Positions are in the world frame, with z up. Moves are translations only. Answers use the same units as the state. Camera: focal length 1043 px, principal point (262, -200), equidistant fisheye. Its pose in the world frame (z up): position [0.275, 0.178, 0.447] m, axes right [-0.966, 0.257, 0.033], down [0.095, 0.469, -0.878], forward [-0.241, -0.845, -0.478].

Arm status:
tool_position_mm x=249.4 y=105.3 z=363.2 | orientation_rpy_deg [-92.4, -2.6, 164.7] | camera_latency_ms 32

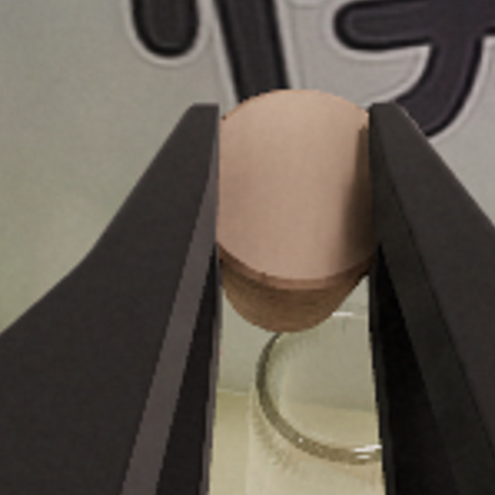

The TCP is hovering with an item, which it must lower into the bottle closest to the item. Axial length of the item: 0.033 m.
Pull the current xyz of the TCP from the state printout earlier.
x=249.4 y=105.3 z=363.2
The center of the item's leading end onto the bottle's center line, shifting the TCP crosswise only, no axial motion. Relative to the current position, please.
x=-9.0 y=7.5 z=0.0
